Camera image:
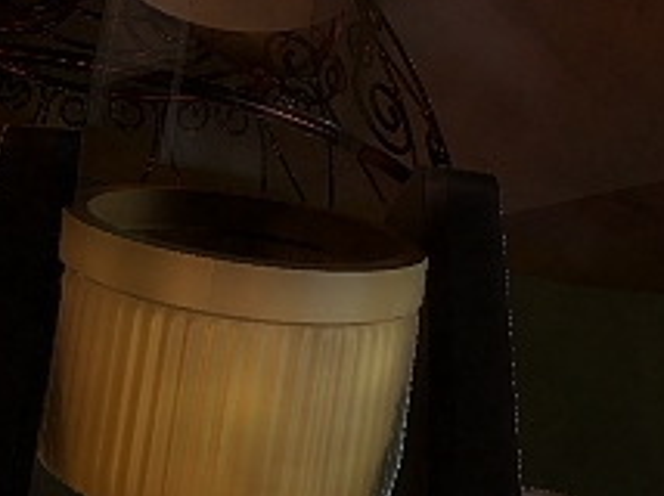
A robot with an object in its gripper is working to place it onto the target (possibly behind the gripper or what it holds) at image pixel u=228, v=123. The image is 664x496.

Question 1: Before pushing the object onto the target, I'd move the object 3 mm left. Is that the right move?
Not yet. Tilt the object's tail end 28.6 degrees towards the camera, pivoting on its leading end. Then make that move, and slide it straight on.

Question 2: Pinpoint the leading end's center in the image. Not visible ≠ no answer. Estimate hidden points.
(245, 222)

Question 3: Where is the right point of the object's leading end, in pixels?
(431, 247)

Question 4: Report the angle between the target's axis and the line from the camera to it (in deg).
67.3

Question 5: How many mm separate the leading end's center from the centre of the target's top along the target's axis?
9 mm

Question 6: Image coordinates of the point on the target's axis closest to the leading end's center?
(216, 218)

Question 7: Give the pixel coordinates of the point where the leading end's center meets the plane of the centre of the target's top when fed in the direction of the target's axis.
(255, 126)

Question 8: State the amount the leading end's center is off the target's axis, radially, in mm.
3
